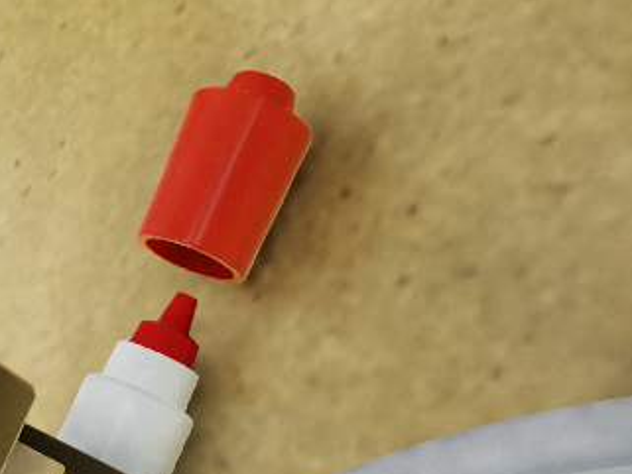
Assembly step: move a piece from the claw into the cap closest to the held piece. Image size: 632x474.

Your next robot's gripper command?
Shift the piece 2 mm to the left. Then guide it straight in.
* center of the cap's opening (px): (189, 259)
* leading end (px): (187, 296)
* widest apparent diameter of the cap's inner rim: 95 px
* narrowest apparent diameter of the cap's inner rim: 21 px
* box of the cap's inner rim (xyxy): [145, 238, 233, 279]
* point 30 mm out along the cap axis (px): (104, 452)
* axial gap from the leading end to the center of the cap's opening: 5 mm
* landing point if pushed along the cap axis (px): (200, 266)
